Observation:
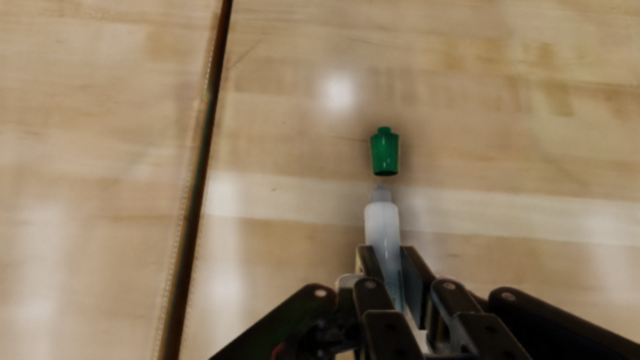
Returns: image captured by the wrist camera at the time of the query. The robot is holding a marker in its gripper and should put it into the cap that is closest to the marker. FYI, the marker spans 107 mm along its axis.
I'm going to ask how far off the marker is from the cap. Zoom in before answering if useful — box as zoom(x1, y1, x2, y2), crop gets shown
zoom(320, 160, 460, 300)
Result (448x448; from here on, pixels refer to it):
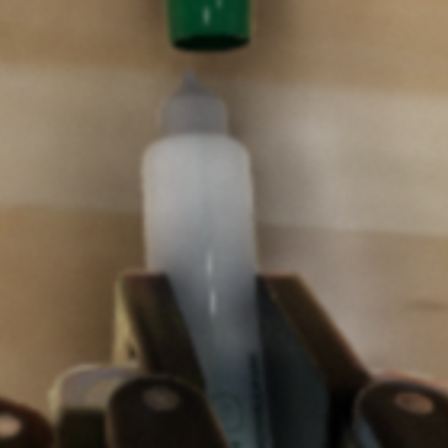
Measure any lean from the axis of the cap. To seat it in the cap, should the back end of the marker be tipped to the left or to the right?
left
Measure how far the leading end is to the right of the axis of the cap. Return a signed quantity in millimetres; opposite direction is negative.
-3.8
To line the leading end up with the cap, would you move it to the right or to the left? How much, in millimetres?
right, 3.8 mm
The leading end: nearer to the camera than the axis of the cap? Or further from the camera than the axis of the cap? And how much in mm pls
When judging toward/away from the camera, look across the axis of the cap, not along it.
Hard to tell from this view: probably between 13.0 mm nearer and 2.0 mm nearer. A closer look or another angle would help.
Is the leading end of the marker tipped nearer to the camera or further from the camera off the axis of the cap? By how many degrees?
further, 14°
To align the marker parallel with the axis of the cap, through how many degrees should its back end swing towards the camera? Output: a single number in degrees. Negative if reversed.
-14
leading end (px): x=188, y=70
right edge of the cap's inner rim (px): x=248, y=41
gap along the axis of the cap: 5.8 mm
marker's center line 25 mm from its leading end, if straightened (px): x=192, y=213
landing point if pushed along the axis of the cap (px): x=187, y=37
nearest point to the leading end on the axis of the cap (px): x=210, y=74
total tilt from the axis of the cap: 15°
